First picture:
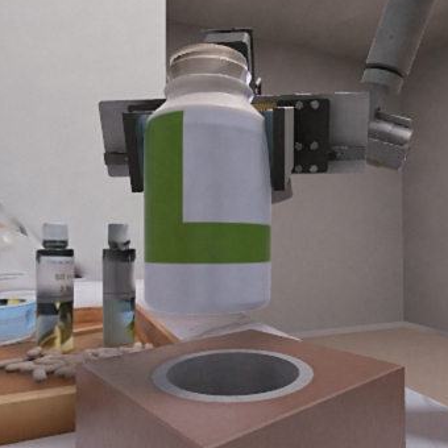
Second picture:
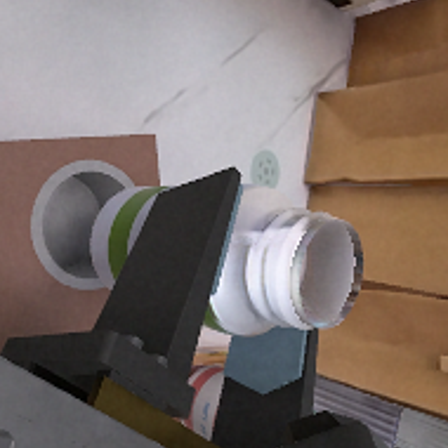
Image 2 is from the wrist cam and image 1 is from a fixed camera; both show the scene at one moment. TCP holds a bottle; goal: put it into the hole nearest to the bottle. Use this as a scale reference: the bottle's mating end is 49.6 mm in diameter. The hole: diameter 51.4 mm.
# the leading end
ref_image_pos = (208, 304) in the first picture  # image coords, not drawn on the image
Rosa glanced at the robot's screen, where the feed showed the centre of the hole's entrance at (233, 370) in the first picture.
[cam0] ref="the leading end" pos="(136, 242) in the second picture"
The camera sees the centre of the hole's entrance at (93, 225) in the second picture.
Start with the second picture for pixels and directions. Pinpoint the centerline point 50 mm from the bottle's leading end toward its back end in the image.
(214, 255)
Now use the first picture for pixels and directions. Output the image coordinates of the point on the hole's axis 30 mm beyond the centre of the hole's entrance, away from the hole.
(233, 293)
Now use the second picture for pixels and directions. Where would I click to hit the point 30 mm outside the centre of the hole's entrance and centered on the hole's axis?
(127, 229)
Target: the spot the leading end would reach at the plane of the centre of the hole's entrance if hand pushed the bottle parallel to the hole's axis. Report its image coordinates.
(107, 238)
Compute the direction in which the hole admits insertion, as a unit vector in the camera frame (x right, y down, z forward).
[-0.60, -0.12, 0.79]
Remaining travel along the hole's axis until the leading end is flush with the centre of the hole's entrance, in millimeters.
25.5 mm
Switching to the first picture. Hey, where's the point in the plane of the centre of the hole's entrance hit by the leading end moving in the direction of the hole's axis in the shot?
(208, 369)
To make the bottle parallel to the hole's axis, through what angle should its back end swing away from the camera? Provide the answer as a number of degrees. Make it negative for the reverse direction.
0
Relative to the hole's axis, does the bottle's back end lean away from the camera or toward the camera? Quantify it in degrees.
0°
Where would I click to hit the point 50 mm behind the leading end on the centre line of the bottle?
(208, 178)
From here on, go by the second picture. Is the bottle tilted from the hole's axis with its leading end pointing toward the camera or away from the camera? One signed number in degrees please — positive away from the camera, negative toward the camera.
+1
